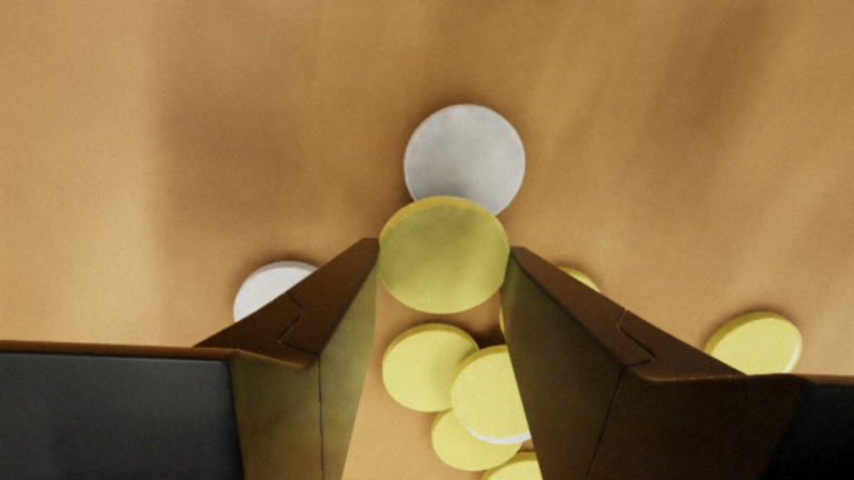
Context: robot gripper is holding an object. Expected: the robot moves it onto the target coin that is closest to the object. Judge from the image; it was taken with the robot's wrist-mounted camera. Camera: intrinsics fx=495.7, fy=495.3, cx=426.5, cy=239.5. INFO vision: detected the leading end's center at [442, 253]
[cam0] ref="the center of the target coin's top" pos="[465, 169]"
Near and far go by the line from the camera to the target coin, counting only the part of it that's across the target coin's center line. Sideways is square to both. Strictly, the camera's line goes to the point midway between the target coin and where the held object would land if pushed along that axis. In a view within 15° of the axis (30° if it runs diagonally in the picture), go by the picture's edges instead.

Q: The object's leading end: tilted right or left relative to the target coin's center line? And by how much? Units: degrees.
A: Right, 7°
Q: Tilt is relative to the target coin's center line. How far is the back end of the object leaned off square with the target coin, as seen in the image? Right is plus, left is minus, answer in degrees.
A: -7°
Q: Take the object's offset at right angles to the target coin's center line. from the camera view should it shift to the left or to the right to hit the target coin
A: to the right
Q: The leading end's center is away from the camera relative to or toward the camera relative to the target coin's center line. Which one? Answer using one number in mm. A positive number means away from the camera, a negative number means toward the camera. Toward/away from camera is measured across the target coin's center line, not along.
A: 11
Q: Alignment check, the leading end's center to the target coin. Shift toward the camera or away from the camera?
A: Toward
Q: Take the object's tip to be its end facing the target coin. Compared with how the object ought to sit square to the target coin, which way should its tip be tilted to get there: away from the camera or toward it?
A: Away from the camera
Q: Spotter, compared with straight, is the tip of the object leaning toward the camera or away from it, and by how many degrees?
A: Toward the camera, 7°
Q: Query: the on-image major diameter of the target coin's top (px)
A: 123 px
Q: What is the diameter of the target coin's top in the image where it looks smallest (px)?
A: 116 px
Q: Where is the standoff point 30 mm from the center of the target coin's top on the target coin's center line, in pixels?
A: [490, 215]
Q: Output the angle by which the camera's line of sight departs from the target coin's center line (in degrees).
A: 18°
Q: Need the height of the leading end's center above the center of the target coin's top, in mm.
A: 14 mm
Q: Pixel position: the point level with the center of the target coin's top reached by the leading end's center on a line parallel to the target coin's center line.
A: [436, 228]
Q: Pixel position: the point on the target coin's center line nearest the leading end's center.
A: [475, 187]
